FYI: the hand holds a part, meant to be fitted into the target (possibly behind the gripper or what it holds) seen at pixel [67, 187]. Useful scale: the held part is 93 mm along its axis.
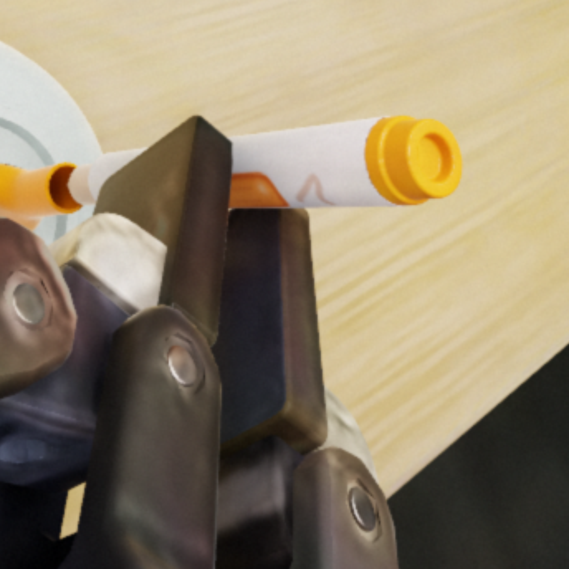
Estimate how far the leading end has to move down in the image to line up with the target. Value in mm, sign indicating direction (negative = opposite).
0
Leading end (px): (70, 185)
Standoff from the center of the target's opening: 1 mm
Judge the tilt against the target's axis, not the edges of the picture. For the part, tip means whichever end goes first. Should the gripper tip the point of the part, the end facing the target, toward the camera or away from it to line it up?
Toward the camera
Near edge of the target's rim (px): (48, 191)
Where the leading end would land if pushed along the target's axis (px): (67, 186)
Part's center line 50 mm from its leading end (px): (211, 177)
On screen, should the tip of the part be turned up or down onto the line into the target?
down
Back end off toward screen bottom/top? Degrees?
Toward screen bottom, 3°
